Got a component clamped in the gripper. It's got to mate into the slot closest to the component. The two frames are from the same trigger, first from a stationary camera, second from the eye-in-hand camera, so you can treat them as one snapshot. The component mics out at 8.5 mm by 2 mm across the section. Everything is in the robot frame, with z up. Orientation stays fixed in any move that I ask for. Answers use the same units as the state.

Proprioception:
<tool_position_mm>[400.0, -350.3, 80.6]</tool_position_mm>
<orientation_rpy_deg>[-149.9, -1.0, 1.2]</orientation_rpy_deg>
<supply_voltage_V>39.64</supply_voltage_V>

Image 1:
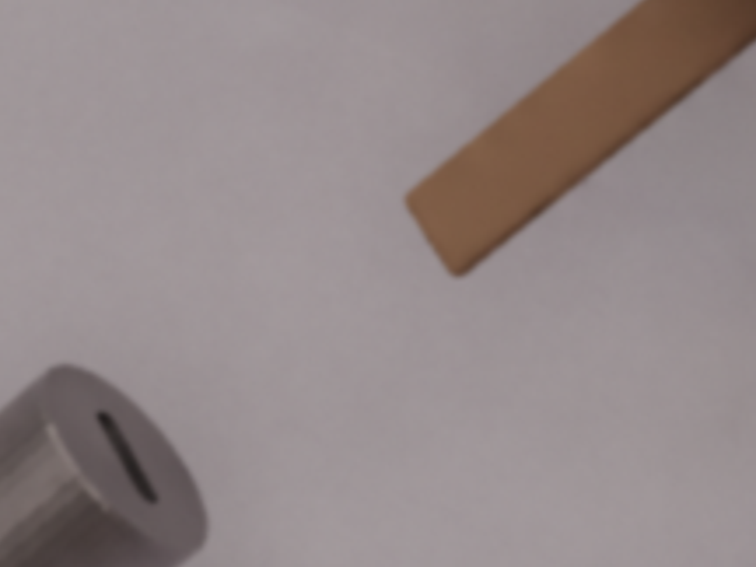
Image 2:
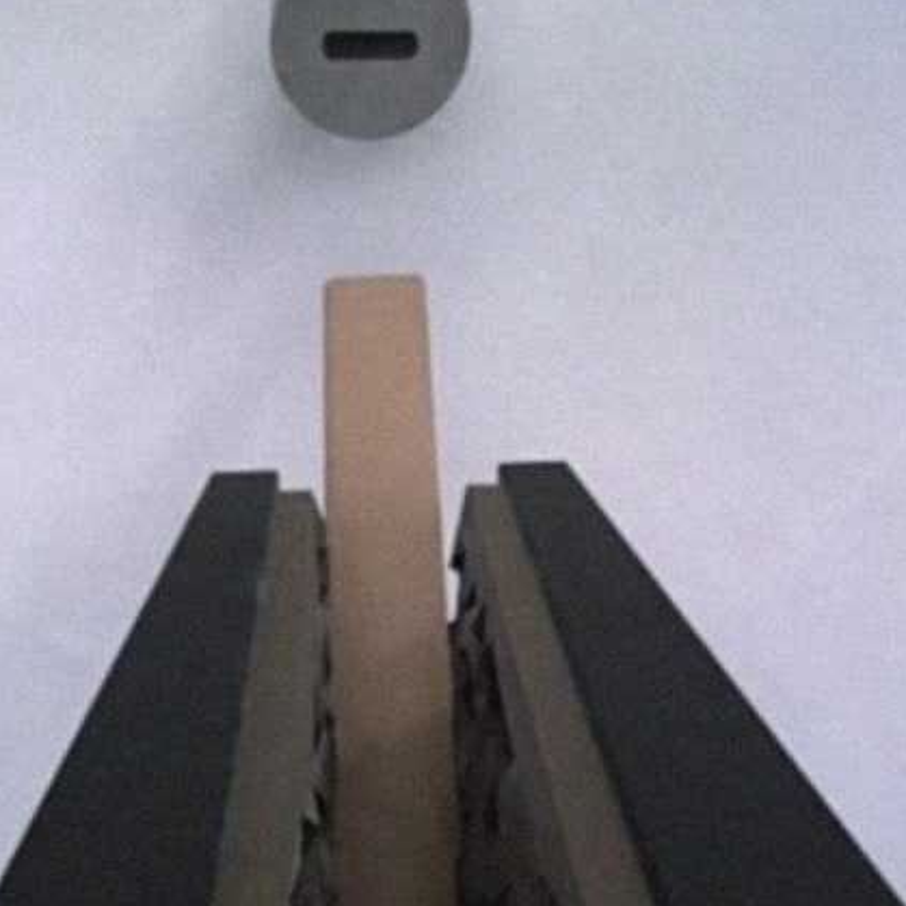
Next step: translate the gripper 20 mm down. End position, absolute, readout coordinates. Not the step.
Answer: [400.0, -350.3, 60.6]
